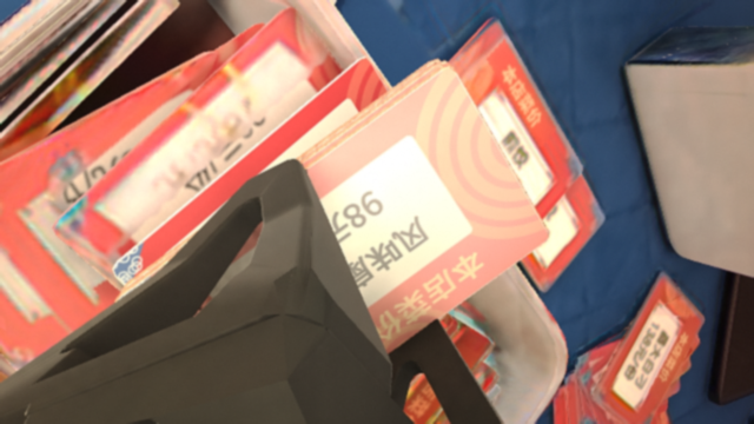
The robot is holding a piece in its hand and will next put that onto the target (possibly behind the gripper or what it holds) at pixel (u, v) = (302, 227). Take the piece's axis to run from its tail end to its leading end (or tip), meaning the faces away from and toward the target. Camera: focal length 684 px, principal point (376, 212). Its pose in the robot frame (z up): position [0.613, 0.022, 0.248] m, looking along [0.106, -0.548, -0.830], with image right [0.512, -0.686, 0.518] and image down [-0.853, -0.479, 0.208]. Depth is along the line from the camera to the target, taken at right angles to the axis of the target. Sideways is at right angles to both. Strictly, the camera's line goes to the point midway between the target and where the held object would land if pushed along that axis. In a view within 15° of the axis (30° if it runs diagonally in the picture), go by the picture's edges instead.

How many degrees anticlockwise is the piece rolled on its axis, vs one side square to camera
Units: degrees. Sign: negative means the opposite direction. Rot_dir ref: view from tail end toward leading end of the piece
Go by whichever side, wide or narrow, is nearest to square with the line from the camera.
10
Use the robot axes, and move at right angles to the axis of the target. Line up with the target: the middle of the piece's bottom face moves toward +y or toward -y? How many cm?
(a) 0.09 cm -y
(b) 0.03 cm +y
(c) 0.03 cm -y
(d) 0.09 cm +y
d
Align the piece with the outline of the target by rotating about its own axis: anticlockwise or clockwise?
clockwise
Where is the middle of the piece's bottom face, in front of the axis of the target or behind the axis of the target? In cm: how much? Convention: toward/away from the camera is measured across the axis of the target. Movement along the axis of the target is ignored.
behind, 0.08 cm
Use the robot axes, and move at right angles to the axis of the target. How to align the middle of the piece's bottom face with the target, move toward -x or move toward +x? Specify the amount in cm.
+x, 0.10 cm
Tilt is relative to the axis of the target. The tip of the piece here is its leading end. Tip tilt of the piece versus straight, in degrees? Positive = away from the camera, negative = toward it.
+6°
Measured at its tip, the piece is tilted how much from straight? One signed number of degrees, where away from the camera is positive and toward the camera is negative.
+6°
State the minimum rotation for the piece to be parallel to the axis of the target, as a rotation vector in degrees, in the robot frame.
[5, 17, 0]
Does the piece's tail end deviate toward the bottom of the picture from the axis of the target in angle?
yes
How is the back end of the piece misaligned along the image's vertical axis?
Tilted down
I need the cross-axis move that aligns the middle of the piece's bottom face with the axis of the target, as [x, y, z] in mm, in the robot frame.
[1.0, 0.9, 0.0]
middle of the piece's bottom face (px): (343, 254)
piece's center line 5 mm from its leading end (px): (348, 263)
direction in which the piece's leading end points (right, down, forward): [-0.28, -0.41, 0.87]
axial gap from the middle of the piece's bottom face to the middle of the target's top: 2.41 cm
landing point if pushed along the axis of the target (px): (302, 232)
